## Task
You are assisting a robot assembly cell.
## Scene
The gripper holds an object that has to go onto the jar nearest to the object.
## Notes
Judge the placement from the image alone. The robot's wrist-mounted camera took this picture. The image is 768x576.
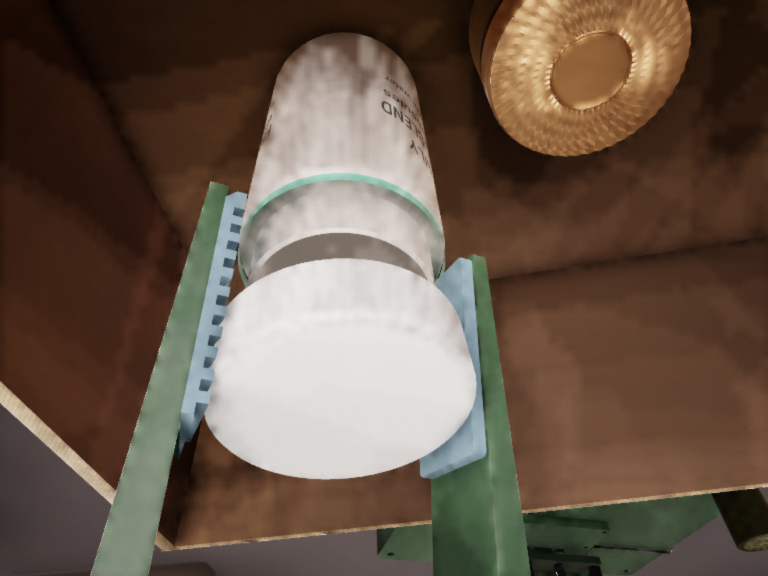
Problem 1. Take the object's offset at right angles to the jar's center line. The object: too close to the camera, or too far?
Too close
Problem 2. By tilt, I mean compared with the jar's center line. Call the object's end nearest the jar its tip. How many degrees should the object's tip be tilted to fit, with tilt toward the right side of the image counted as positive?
4°
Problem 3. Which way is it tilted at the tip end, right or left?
left
